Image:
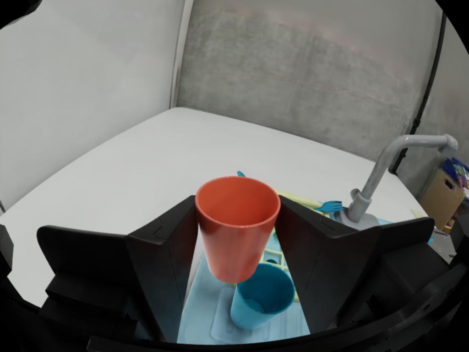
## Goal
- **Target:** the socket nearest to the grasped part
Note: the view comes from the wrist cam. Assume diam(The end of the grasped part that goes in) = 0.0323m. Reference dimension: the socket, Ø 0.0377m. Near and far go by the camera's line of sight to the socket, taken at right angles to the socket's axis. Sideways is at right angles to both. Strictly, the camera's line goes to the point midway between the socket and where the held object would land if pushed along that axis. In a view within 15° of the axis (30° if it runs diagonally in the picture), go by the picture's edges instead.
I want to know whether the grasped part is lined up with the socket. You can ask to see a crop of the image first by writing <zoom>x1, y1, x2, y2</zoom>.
<zoom>140, 162, 330, 352</zoom>
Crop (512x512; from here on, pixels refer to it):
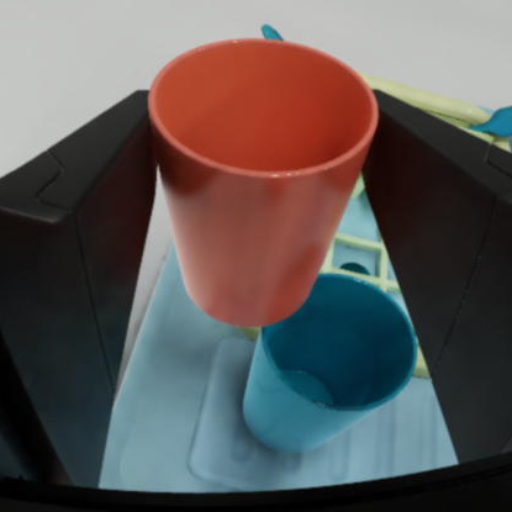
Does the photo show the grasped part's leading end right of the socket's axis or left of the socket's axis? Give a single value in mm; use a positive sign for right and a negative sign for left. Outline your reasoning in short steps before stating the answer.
Bottom at [247, 274], socket at [342, 337]
Gap along the axis ≈ 10.1 mm
Pushed straight in, it lands at [240, 296]
Its miss has a component of 110.0 px left
Scale that way ≈ 3.98 px/mm
Offset = 110.0 / 3.98 = 27.6 mm
Answer: -27.6
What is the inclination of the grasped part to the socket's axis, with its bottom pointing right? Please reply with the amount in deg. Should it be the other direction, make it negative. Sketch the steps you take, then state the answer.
Bottom at [247, 274]
50 mm back along its center line: [263, 109]
If it were straight, that would be at [299, 117]
The difference has a component of 36.2 px left
At about 5.5 px/mm, that's 36.2 / 5.5 = 6.6 mm
Its back end leans asin(6.6 / 50) = 8° that way, so its bottom points right
Answer: 8
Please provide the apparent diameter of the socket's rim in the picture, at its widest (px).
150 px
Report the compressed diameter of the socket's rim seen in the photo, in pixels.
124 px
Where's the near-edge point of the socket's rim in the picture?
[315, 399]
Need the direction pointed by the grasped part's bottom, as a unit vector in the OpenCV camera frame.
[-0.06, 0.86, 0.50]
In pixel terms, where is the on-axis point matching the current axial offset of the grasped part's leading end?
[355, 317]
